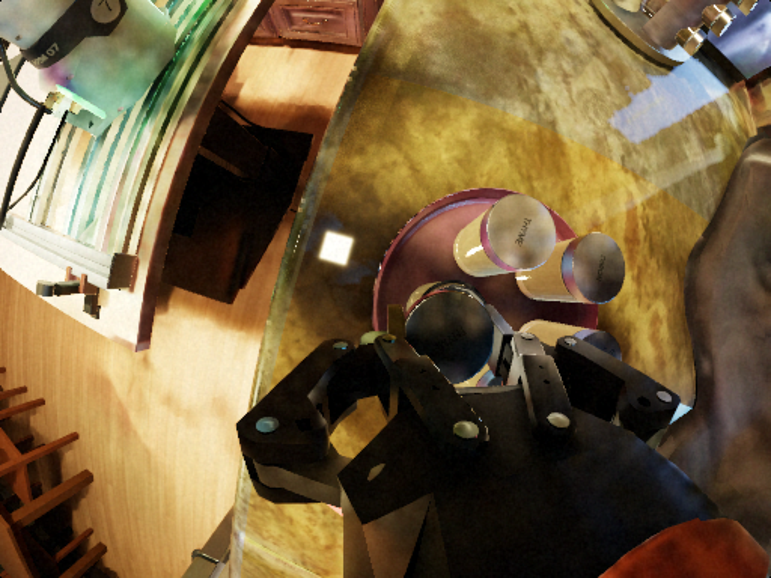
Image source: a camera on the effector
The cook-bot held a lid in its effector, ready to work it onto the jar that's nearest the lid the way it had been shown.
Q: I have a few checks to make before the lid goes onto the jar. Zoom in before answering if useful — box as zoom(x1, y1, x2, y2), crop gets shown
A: zoom(330, 270, 540, 480)
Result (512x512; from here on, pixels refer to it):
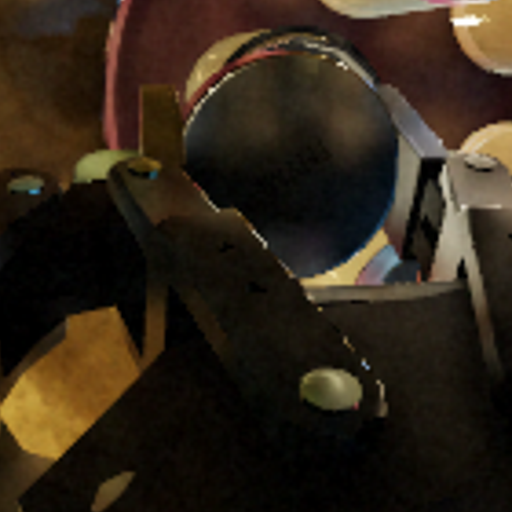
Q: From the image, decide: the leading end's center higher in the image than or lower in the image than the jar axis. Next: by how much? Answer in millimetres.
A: 6 mm lower
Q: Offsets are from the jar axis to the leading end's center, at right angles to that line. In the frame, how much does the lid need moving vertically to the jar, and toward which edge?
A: 6 mm, toward the top edge
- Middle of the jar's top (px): x=308, y=123
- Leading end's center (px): x=278, y=159
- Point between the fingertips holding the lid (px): x=264, y=126
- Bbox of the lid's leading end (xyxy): [169, 51, 381, 264]
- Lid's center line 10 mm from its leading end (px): x=288, y=167
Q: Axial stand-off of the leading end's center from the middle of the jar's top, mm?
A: Hard to tell when looking along the axis: probably 6 to 25 mm. A look from the side would help.
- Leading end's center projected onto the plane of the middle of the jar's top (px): x=266, y=150
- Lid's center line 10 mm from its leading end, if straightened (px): x=287, y=166
